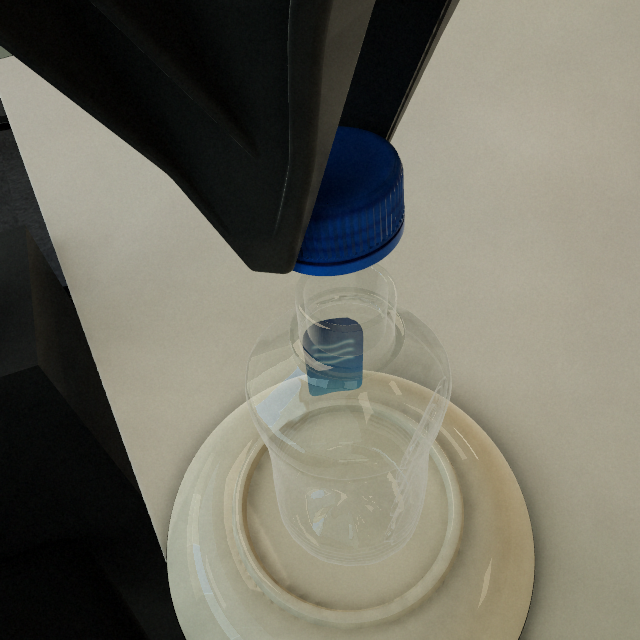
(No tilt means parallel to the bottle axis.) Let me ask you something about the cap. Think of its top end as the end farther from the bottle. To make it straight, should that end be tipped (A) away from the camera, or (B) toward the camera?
B
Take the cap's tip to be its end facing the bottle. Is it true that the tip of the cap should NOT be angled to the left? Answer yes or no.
no
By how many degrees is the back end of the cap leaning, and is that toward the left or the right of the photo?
4°, toward the left.
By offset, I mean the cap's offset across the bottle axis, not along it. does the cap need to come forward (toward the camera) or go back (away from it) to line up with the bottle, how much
back, 1 mm
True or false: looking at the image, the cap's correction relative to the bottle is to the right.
True
